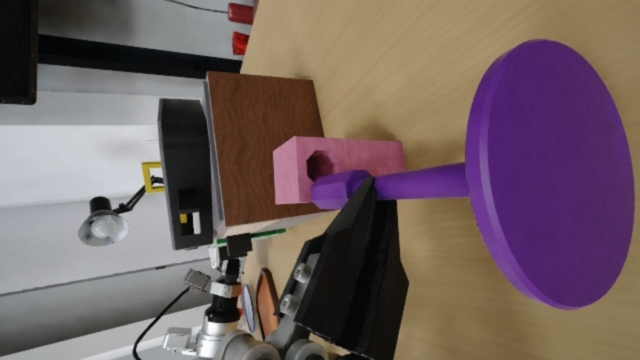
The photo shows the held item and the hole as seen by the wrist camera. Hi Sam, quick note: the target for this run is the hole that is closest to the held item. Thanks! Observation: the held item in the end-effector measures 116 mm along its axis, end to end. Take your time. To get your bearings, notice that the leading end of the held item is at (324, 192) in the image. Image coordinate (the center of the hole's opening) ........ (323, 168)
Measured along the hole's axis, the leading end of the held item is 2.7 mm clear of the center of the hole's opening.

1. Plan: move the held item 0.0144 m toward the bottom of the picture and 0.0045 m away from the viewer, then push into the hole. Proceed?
Not yet. That move goes the wrong way. Shift the held item 0.0144 m toward the top of the picture and 0.0045 m away from the viewer. Then slide it straight in.
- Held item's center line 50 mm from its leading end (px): (375, 188)
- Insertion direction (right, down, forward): [-0.43, 0.11, 0.89]
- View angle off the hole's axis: 28 degrees
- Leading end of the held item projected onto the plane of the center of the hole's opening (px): (322, 193)
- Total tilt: 2 degrees
